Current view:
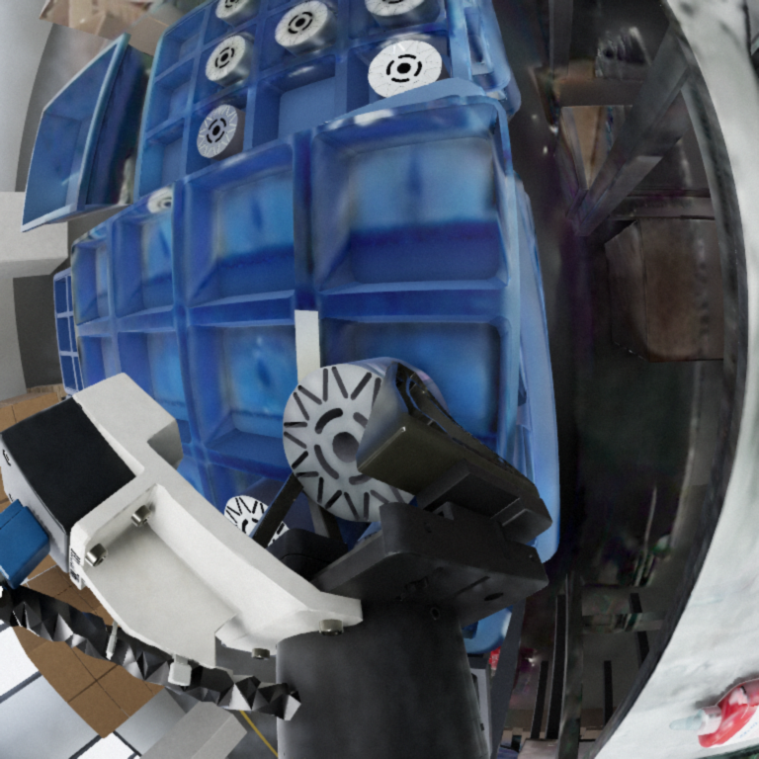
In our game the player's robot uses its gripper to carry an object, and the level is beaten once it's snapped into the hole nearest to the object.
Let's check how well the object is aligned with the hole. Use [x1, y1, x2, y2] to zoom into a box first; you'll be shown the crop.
[220, 200, 570, 550]
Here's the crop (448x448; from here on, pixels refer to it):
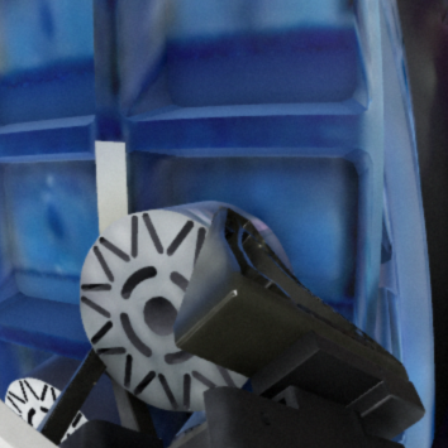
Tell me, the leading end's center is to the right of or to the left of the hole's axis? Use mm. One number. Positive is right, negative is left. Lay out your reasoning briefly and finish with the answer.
Leading end at [210, 289], hole at [241, 266]
Gap along the axis ≈ 7.9 mm
Pushed straight in, it lands at [217, 283]
Its miss has a component of 23.3 px left
Scale that way ≈ 2.21 px/mm
Offset = 23.3 / 2.21 = 10.5 mm
Final answer: -10.5
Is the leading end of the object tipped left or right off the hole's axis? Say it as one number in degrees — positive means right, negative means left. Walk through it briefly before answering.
Leading end at [210, 289]
30 mm back along its center line: [175, 308]
If it were straight, that would be at [180, 315]
The difference has a component of 5.3 px left
At about 2.5 px/mm, that's 5.3 / 2.5 = 2.1 mm
Its back end leans asin(2.1 / 30) = 4° that way, so its leading end points right
Final answer: 4
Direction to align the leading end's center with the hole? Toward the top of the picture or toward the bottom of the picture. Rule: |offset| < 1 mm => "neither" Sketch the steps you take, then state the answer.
Leading end at [210, 289], hole at [241, 266]
Gap along the axis ≈ 7.9 mm
Pushed straight in, it lands at [217, 283]
Its miss has a component of 20.0 px toward the bottom of the picture
Scale that way ≈ 2.19 px/mm
Offset = 20.0 / 2.19 = 9.1 mm
Final answer: up
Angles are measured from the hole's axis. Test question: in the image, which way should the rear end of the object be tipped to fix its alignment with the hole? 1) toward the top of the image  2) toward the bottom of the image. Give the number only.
2
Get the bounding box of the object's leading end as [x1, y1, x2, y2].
[137, 201, 296, 370]
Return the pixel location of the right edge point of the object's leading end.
[296, 302]
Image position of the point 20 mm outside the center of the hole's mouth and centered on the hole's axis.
[224, 280]
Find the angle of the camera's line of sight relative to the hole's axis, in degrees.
25 degrees
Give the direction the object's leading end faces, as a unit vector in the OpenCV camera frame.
[0.45, -0.13, 0.89]
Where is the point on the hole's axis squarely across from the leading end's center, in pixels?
[235, 271]
